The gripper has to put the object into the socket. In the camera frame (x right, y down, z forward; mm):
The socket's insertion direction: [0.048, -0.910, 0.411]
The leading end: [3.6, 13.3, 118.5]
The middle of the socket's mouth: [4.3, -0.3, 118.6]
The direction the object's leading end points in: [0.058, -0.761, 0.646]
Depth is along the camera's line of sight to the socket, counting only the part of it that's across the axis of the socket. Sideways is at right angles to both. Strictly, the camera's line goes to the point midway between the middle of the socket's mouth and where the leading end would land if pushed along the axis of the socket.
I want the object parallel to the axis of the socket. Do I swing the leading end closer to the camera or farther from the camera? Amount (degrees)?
Closer, 16°
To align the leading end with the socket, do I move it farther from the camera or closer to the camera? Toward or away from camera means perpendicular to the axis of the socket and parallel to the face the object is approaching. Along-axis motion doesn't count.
Closer
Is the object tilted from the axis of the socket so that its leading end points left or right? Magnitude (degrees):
0°
